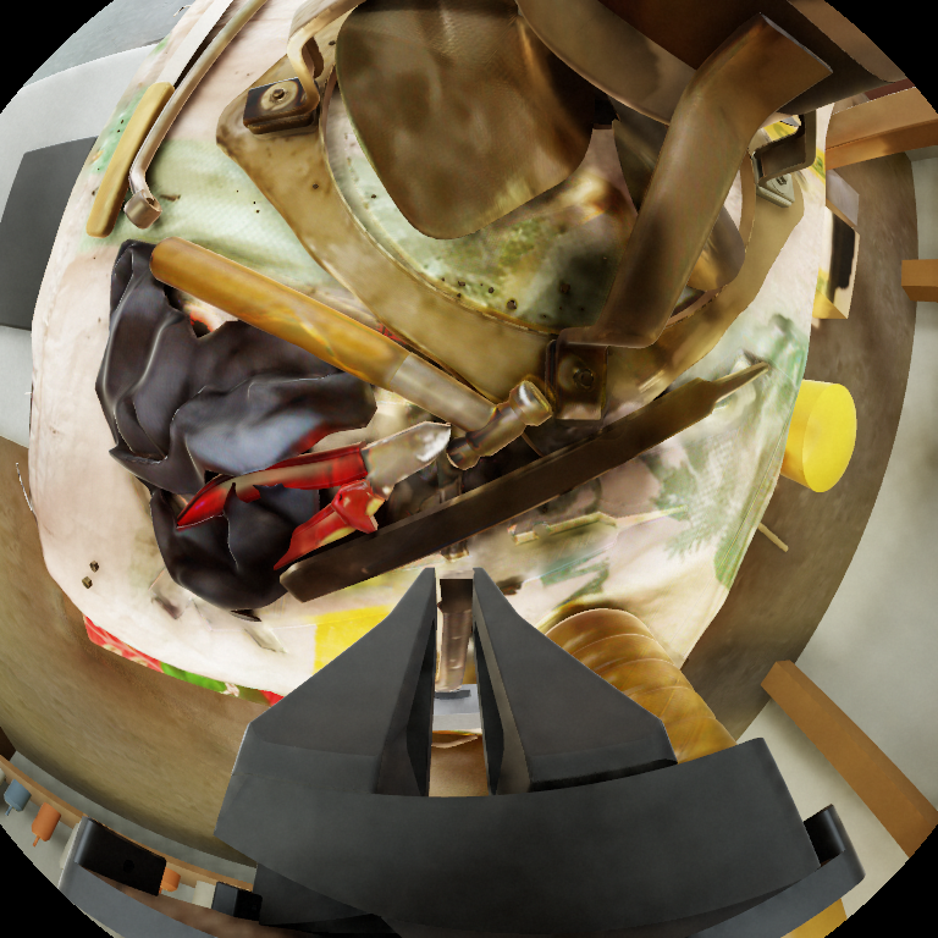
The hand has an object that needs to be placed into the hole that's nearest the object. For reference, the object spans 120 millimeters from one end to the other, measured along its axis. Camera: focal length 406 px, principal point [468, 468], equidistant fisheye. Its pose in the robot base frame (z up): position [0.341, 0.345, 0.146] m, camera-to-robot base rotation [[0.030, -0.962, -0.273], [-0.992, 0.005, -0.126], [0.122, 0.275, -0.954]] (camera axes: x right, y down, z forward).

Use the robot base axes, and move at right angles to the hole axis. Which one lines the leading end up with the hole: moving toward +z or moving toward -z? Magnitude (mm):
0.4 mm +z

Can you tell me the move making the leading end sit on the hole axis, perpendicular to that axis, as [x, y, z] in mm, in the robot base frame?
[-0.2, -4.8, 0.4]

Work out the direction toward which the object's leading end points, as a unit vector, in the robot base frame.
[-0.88, -0.02, -0.47]

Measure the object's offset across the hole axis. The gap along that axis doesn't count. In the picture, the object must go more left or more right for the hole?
More right

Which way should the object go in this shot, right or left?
It should go right.

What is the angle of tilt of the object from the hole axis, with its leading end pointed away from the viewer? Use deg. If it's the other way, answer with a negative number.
6

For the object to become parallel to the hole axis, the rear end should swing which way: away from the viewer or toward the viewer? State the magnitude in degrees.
6° away

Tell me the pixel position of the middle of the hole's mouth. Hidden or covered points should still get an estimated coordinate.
[452, 694]

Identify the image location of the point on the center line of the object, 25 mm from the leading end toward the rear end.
[444, 676]

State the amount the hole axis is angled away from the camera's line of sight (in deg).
20

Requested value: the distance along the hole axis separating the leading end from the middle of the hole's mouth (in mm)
7.3

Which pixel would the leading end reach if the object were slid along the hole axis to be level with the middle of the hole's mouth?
[443, 694]
